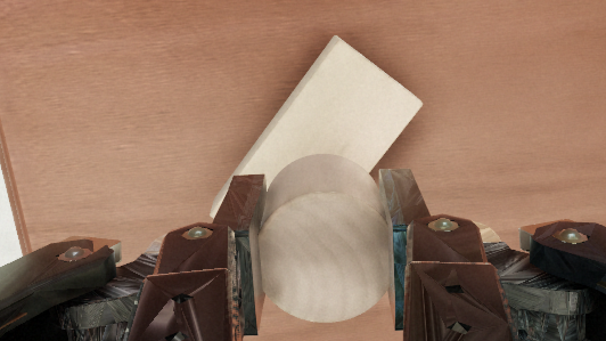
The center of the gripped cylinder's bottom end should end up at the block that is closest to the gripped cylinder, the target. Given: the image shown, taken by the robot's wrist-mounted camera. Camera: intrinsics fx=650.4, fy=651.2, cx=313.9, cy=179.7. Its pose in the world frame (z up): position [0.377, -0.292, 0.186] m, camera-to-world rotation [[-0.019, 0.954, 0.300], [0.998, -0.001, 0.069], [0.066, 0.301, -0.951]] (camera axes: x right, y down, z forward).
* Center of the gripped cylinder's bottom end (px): (323, 210)
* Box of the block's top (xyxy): [208, 38, 425, 271]
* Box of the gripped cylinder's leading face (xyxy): [264, 153, 382, 263]
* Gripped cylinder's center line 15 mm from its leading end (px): (323, 233)
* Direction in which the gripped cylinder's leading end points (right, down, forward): [0.01, -0.29, 0.96]
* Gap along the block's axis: 22.1 mm
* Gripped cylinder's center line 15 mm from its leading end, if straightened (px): (328, 233)
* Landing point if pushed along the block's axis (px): (316, 182)
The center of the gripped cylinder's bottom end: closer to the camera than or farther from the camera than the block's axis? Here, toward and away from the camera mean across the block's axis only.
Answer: Farther
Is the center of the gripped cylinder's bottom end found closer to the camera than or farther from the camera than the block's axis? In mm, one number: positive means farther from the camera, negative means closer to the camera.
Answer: 6.0
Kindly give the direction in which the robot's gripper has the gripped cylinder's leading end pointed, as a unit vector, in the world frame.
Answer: [0.01, 0.07, -1.00]
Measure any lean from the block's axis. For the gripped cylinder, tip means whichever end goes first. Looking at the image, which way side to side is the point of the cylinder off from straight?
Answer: Right
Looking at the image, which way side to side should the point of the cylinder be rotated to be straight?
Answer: Left
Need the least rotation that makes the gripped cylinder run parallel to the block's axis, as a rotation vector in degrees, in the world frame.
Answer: [-4, 0, 0]
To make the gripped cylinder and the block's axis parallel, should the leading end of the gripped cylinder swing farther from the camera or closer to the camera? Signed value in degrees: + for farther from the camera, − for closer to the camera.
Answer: -1
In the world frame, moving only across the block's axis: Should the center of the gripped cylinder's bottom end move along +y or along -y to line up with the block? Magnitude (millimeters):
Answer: 0.6 mm -y
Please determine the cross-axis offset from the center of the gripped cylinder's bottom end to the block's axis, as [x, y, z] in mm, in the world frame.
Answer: [-6.1, -0.6, 0.0]
